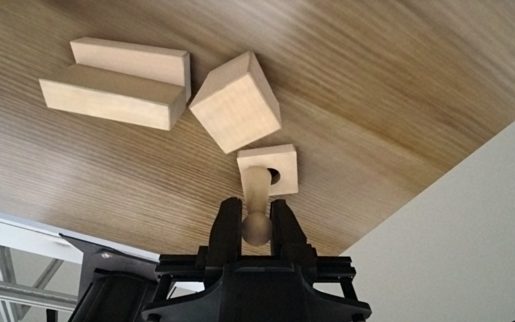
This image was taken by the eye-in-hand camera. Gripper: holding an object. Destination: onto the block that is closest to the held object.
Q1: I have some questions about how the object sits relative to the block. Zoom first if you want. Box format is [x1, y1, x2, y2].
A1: [190, 110, 360, 280]
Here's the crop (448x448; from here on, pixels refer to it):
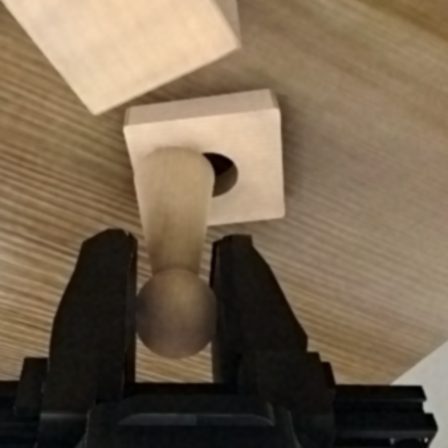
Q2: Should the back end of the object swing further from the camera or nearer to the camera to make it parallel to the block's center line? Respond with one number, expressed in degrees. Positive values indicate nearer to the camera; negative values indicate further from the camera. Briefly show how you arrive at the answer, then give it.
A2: Leading end at x=174, y=177
50 mm back along its center line: x=175, y=313
If it were straight, that would be at x=172, y=314
The difference has a component of 0.9 px nearer to the camera
At about 2.65 px/mm, that's 0.9 / 2.65 = 0.3 mm
Its back end leans asin(0.3 / 50) = 0° that way
So: 0
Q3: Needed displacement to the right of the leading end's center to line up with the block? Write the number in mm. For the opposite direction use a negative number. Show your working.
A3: Leading end at x=174, y=177, block at x=209, y=174
Gap along the axis ≈ 1.0 mm
Pushed straight on, it lands at x=174, y=175
Its miss has a component of 34.7 px to the left
Scale that way ≈ 3.28 px/mm
Offset = 34.7 / 3.28 = 10.6 mm
So: 10.6
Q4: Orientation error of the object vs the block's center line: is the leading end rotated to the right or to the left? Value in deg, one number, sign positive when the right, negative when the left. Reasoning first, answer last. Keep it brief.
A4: Leading end at x=174, y=177
50 mm back along its center line: x=175, y=313
If it were straight, that would be at x=172, y=314
The difference has a component of 3.8 px to the right
At about 4.21 px/mm, that's 3.8 / 4.21 = 0.9 mm
Its back end leans asin(0.9 / 50) = 1° that way, so its leading end points to the left
So: -1
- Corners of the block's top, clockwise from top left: x=121, y=125, x=280, y=107, x=286, y=218, x=148, y=232
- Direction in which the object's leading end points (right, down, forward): [-0.01, -0.59, 0.81]
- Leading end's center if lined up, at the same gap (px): x=209, y=177
